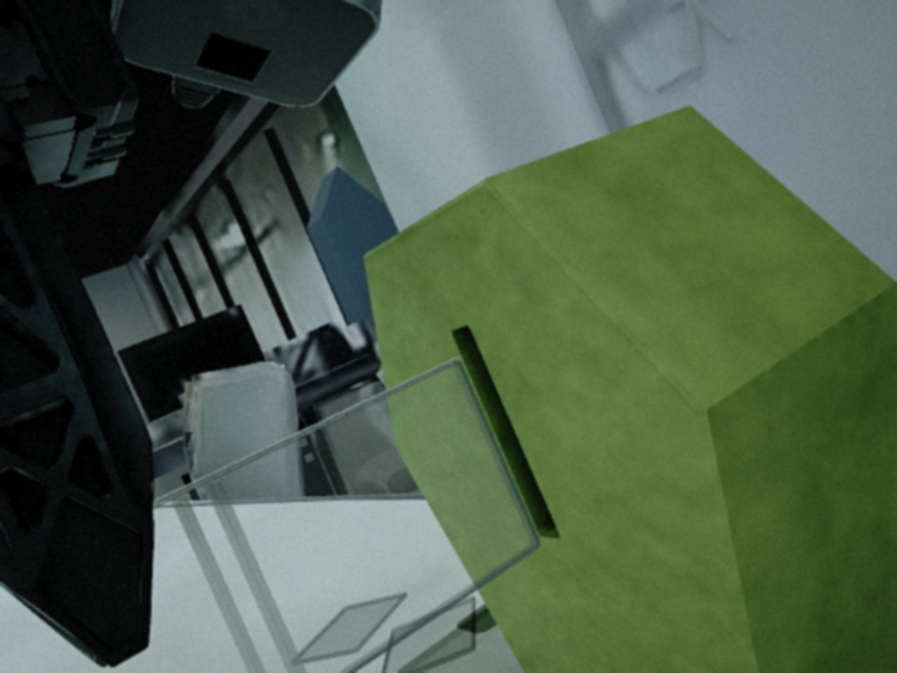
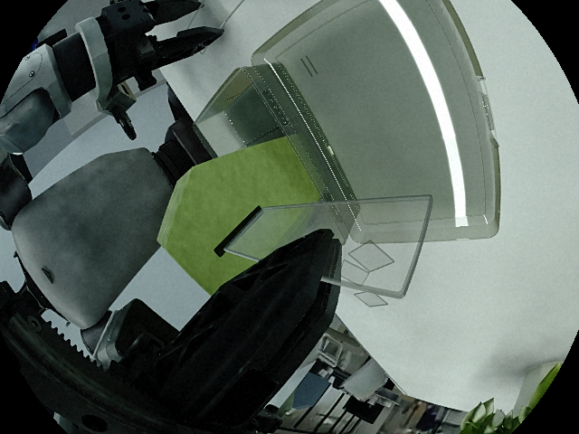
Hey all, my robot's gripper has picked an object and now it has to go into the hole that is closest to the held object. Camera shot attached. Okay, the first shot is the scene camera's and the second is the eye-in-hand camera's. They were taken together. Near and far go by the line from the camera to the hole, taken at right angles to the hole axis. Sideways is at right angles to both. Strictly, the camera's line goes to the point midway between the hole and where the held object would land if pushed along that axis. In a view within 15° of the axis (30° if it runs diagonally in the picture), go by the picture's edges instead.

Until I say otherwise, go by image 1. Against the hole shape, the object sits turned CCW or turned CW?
CCW
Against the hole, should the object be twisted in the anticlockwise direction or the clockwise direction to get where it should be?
clockwise
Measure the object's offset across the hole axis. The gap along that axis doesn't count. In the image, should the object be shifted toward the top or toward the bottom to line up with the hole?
Toward the top
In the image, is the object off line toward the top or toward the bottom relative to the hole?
Toward the bottom
